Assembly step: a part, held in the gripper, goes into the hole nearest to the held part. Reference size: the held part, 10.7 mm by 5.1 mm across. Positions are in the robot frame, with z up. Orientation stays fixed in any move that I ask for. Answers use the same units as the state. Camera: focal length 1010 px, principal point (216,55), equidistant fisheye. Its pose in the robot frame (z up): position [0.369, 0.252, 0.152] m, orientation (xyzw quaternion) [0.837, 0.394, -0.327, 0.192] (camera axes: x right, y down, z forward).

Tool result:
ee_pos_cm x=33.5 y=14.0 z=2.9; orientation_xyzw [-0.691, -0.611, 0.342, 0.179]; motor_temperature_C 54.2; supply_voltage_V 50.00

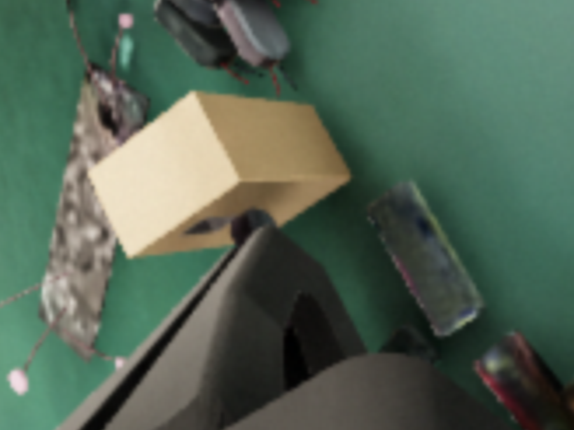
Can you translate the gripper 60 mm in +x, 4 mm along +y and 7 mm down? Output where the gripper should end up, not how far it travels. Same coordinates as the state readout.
x=39.5 y=14.4 z=2.2
